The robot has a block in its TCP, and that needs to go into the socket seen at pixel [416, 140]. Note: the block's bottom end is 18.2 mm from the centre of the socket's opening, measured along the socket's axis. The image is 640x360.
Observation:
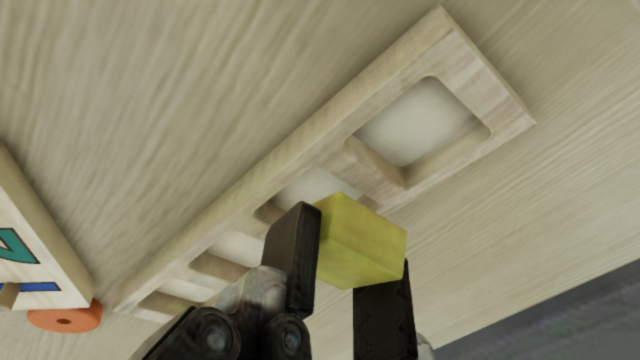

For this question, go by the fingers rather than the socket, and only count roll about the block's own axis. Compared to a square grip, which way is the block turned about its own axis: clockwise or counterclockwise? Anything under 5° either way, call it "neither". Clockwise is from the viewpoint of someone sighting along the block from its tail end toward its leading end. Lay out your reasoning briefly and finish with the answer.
Across its leading end, its midline runs from (310, 202) to (377, 240)
Square in the fingers, that would run from (309, 203) to (378, 240)
So it's rolled about 1° clockwise
Answer: neither
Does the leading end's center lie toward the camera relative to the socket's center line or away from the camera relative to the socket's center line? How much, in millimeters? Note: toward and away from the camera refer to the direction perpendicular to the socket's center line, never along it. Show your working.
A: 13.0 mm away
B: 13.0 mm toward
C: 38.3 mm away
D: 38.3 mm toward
Leading end at (345, 222), socket at (416, 140)
Gap along the axis ≈ 18.2 mm
Pushed straight in, it lands at (339, 182)
Its miss has a component of 24.1 px away from the camera
Scale that way ≈ 1.86 px/mm
Offset = 24.1 / 1.86 = 13.0 mm
Answer: A
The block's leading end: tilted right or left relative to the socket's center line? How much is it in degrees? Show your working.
Leading end at (345, 222)
10 mm back along its center line: (340, 248)
If it were straight, that would be at (348, 247)
The difference has a component of 9.2 px left
At about 2.98 px/mm, that's 9.2 / 2.98 = 3.1 mm
Its tail end leans asin(3.1 / 10) = 18° that way, so its leading end points right
Answer: right, 18°
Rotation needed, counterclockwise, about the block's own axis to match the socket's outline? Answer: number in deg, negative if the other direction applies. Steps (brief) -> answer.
Across its leading end, its midline runs from (310, 202) to (377, 240)
Matched to the socket, that would run from (312, 201) to (374, 241)
So it's rolled about 6° counterclockwise
Answer: -6
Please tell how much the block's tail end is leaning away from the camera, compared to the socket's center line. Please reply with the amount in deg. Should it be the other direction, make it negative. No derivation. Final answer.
+5
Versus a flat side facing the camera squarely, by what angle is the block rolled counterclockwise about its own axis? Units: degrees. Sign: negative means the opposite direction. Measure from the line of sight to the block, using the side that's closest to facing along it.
-36
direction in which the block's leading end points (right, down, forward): [0.21, -0.83, 0.52]
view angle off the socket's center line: 47°
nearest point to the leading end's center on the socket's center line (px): (430, 180)
